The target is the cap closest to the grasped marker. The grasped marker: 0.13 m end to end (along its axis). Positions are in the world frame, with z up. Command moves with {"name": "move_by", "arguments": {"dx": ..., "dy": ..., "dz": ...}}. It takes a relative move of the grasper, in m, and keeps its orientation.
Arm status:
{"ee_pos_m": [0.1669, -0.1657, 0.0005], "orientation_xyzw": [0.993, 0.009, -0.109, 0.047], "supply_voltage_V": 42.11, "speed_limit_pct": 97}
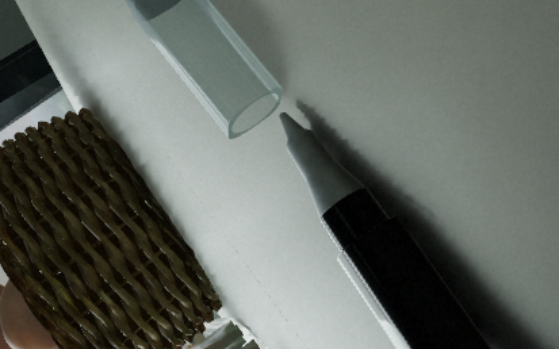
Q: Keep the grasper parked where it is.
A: {"name": "move_by", "arguments": {"dx": 0.0000, "dy": 0.0000, "dz": 0.0000}}
